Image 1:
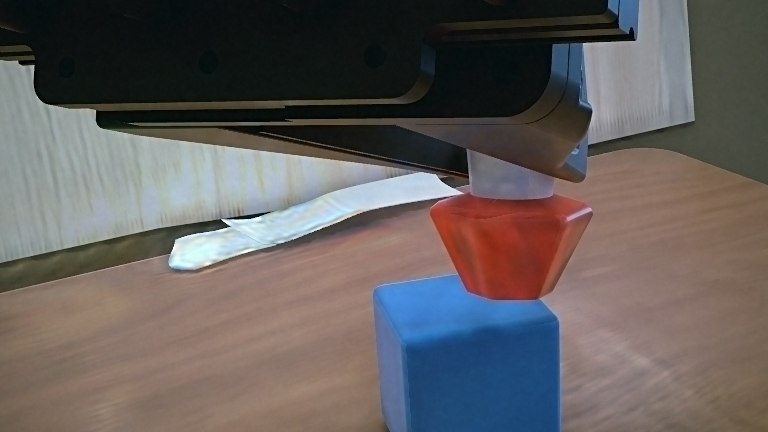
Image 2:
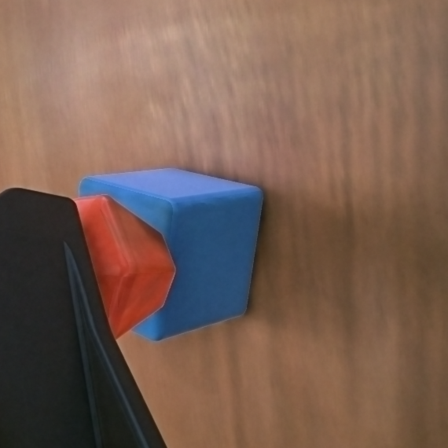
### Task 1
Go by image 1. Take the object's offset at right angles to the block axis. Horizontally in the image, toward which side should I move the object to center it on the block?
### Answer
The left.

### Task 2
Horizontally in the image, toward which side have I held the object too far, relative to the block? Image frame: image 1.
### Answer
The right.

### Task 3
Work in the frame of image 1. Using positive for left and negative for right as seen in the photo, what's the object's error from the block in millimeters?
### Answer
-8.9 mm

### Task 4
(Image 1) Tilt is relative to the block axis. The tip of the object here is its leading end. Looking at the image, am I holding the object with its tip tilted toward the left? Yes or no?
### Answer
Yes

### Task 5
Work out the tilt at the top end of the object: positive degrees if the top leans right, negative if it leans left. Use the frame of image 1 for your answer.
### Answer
+3°

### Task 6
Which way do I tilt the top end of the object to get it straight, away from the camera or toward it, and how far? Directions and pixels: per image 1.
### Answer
Toward the camera, 12 degrees

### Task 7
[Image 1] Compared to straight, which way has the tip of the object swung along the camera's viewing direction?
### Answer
Toward the camera

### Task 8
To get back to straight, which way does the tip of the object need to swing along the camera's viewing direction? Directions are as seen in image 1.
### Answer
Away from the camera

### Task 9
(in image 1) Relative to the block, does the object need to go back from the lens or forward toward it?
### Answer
Back from the lens, 16.3 mm.

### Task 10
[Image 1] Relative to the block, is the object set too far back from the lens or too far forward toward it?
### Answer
Too far forward toward the lens, 16.3 mm.
